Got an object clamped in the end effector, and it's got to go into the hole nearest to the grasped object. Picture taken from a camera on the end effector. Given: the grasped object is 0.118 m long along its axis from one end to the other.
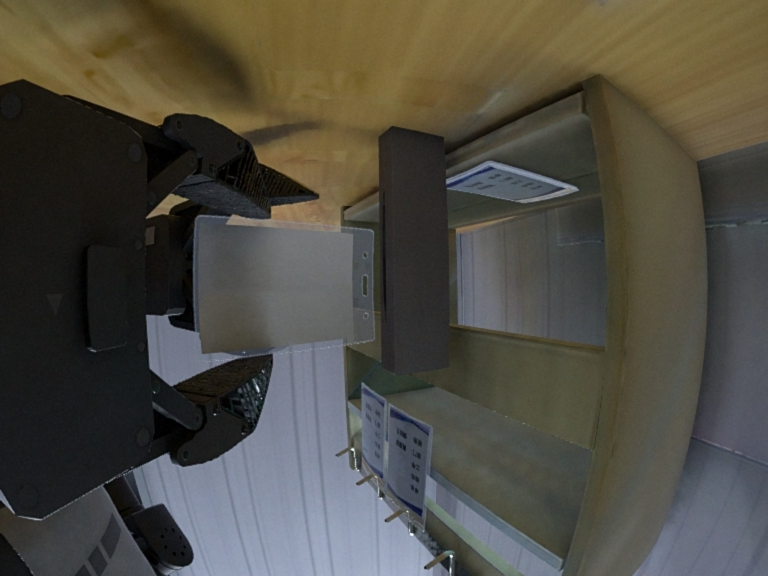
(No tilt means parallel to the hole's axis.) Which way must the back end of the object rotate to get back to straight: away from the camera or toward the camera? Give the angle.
Away from the camera, 16°

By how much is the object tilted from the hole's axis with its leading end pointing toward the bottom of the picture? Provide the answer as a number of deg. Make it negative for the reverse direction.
1

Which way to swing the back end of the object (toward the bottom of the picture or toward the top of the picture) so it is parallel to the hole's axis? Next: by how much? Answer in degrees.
Down, 1°

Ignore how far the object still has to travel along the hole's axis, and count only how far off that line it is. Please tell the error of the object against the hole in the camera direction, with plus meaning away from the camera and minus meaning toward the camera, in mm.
-2 mm

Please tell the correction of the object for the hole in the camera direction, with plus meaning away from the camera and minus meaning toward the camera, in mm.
+2 mm

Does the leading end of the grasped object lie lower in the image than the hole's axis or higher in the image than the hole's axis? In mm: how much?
Lower, 20 mm

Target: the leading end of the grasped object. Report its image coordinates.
[373, 285]

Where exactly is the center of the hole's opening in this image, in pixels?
[384, 256]

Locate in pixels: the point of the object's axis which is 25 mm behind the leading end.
[343, 285]

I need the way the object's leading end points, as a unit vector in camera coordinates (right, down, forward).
[0.75, -0.02, 0.66]

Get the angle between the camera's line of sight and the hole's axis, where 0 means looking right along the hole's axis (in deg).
64°

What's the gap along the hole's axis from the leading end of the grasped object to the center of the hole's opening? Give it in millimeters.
9 mm

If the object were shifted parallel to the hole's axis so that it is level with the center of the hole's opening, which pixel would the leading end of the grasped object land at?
[385, 285]

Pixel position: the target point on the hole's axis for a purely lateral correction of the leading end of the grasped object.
[372, 256]
